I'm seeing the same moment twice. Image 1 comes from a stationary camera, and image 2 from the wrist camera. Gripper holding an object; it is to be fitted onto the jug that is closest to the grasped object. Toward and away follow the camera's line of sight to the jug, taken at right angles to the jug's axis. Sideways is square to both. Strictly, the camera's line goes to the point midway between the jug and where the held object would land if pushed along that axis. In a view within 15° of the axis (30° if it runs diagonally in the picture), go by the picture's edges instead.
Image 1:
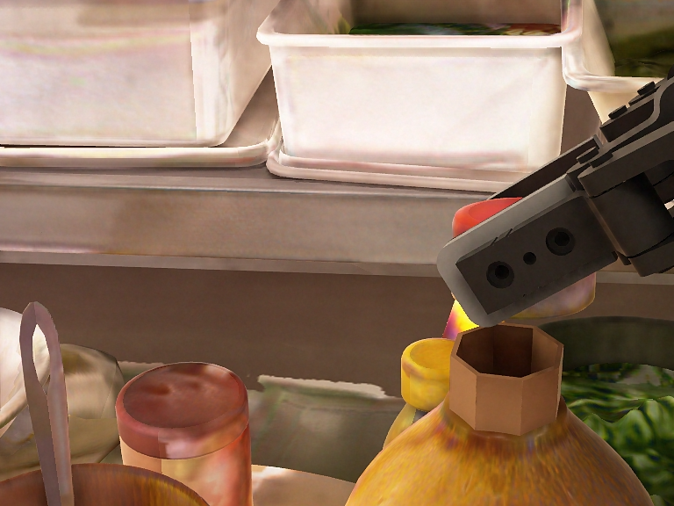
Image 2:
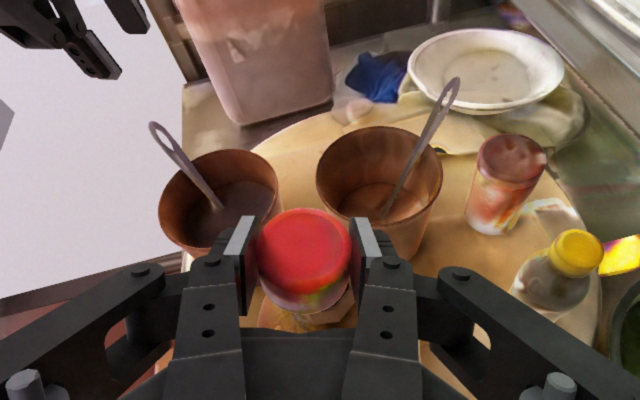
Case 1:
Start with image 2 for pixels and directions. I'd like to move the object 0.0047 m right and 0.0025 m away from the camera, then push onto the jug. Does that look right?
Not yet. Swing the object's upper end 10° left, pivoting on its lower end. Then make that move, and slide it straight on.
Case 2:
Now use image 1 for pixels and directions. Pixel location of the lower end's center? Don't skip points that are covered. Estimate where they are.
[522, 296]
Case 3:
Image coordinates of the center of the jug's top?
[507, 349]
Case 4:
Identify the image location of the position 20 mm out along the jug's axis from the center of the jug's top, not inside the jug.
[510, 282]
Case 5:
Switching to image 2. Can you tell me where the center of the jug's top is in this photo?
[319, 280]
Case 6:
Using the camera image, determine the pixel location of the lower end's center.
[304, 272]
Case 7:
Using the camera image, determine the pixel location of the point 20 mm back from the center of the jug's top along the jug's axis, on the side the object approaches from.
[312, 261]
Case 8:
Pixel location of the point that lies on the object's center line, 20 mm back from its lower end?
[304, 247]
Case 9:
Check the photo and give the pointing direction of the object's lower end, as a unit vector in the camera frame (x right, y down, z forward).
[-0.03, 0.61, 0.79]
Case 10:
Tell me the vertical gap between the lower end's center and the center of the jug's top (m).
0.0183 m
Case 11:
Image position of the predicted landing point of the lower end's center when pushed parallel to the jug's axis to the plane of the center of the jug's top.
[311, 289]
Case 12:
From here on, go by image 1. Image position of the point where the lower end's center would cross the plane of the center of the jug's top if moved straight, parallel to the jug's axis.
[519, 358]
